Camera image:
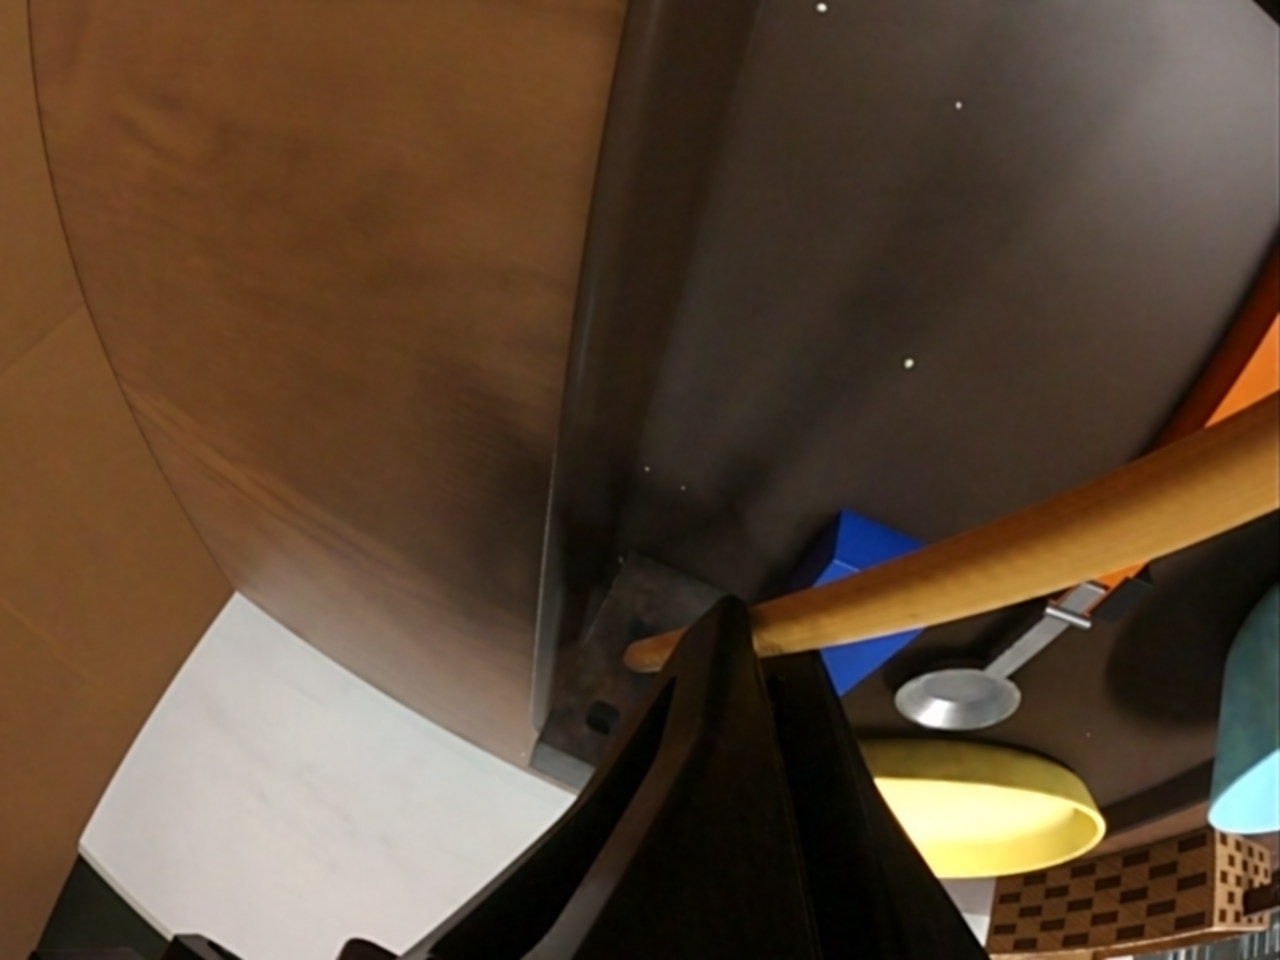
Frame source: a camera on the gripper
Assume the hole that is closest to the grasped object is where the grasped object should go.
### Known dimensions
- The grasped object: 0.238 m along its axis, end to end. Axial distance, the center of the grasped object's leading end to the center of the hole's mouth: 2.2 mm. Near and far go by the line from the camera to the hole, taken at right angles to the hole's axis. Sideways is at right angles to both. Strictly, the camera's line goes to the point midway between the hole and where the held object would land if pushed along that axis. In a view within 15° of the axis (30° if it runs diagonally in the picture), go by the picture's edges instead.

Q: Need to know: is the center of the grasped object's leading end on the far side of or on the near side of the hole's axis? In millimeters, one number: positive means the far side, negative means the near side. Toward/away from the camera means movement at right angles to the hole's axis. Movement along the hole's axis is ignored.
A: -8
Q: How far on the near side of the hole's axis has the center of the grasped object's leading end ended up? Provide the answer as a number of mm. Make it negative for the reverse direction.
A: 8
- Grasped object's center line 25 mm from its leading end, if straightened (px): (662, 617)
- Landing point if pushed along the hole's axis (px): (634, 660)
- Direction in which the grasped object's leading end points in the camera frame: [-0.29, 0.35, 0.89]
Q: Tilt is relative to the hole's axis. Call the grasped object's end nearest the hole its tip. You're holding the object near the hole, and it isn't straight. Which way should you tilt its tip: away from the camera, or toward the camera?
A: toward
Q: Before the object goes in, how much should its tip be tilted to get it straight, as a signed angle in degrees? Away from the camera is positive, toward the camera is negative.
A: -13.4°
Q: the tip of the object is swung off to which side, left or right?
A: left
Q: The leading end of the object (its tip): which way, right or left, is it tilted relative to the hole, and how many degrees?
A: Left, 12.2°
